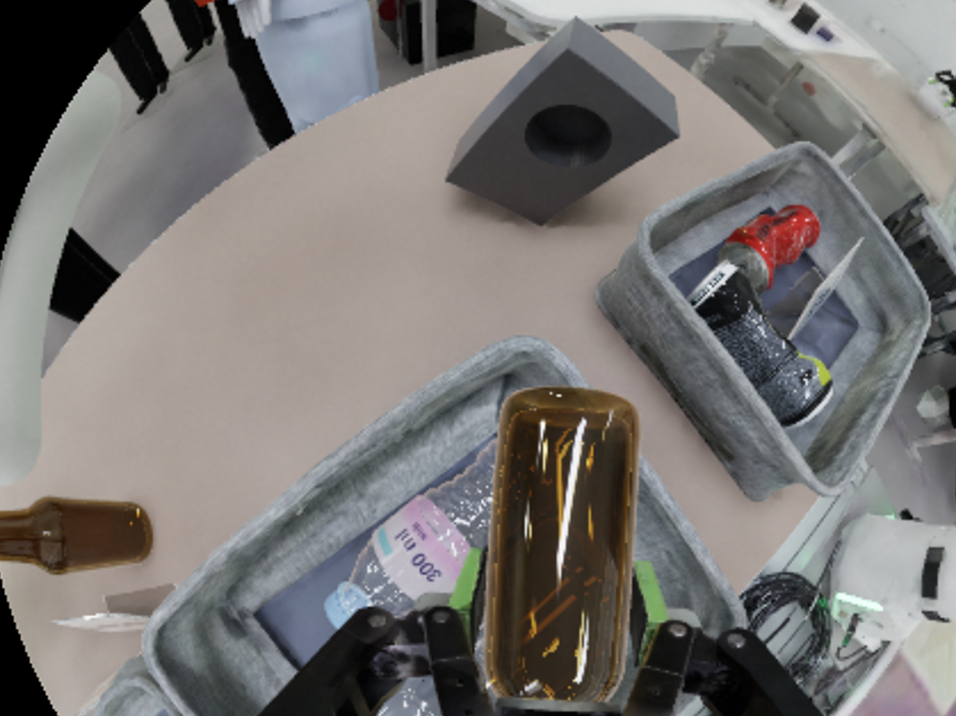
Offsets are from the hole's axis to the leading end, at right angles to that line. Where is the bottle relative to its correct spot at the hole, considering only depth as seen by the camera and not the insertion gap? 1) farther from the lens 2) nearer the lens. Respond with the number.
2
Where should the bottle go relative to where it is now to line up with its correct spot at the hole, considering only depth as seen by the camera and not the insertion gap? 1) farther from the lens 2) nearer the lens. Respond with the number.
1
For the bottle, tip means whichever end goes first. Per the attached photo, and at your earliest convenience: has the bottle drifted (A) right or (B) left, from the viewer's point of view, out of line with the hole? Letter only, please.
A
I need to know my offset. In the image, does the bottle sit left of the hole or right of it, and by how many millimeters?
Right of it, 15 mm
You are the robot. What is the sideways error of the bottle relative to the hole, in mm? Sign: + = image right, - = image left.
+15 mm
